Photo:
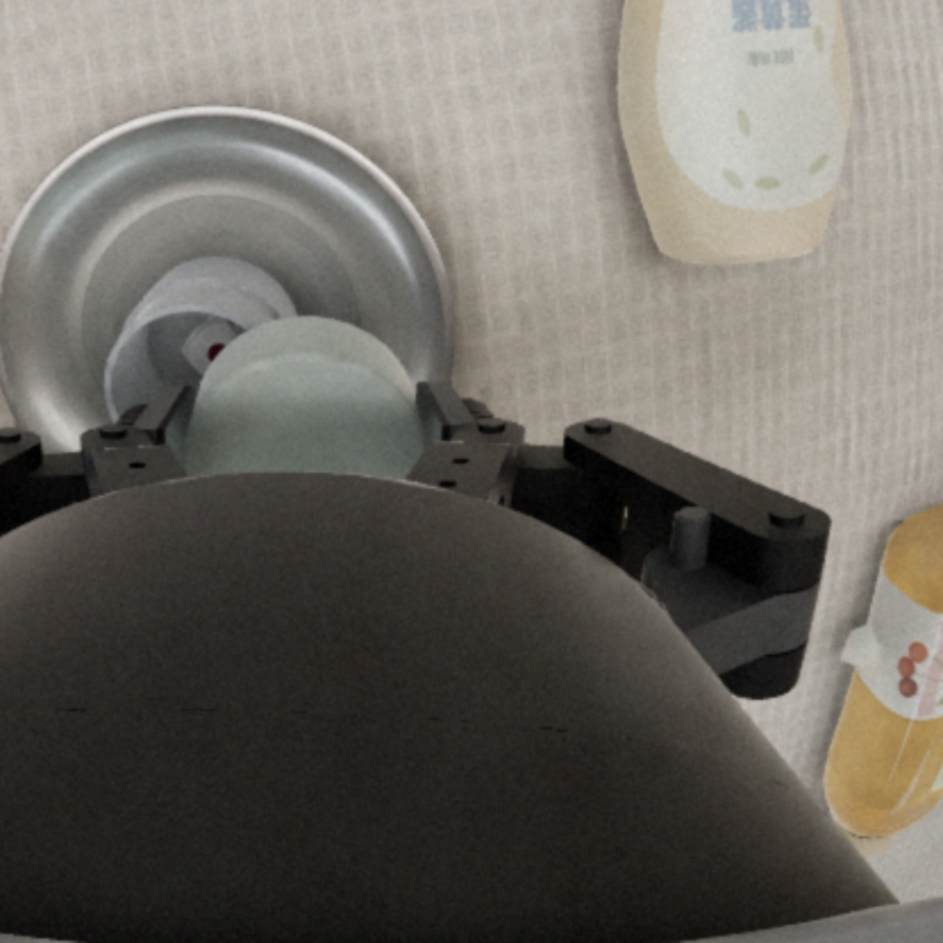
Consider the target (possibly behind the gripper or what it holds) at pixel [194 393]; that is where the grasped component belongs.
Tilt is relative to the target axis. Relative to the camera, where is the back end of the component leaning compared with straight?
Away from the camera
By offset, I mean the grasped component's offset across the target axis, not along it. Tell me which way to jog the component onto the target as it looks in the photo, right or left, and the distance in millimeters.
Left, 26.9 millimeters
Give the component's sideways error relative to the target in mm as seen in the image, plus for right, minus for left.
+26.9 mm
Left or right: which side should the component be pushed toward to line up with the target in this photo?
left
